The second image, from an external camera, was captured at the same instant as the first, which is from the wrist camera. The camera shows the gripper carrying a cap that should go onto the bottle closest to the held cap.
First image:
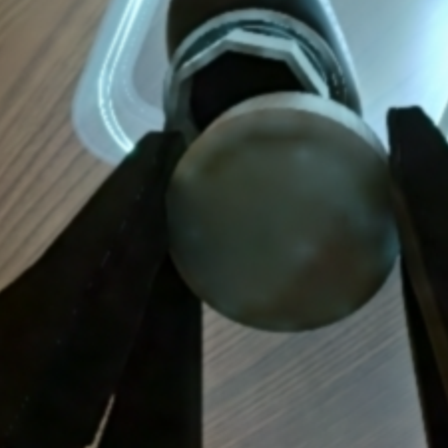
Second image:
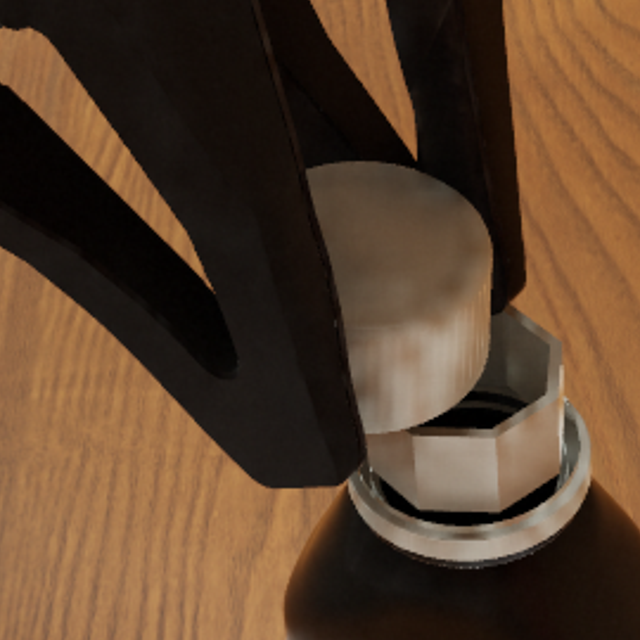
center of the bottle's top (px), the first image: (244, 122)
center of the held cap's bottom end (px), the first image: (289, 196)
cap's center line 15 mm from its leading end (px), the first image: (281, 226)
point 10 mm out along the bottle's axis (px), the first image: (236, 141)
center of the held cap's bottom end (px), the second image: (360, 340)
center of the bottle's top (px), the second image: (462, 367)
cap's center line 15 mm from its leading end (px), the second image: (361, 245)
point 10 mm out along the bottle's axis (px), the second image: (458, 303)
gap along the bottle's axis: 3.9 mm
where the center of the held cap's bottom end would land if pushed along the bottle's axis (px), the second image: (363, 364)
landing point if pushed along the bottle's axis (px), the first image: (291, 187)

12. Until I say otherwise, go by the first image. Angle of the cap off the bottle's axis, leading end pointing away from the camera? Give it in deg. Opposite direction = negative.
5

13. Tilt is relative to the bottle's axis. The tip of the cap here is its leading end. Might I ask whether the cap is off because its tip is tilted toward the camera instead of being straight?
No

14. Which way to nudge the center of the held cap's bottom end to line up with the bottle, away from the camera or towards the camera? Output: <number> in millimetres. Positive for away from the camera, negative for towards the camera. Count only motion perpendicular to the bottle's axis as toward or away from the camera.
-7.8

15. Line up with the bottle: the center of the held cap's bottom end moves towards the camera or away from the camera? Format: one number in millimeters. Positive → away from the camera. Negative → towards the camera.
-7.8

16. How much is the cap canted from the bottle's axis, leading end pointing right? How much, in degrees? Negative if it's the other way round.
3

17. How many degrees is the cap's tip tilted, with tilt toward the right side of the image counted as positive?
3°

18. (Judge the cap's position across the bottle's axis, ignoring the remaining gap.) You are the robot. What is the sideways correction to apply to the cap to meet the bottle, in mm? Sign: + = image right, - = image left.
-8.8 mm

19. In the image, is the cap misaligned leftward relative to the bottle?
No

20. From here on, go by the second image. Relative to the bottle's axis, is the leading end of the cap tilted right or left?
left

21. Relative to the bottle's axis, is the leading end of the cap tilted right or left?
left
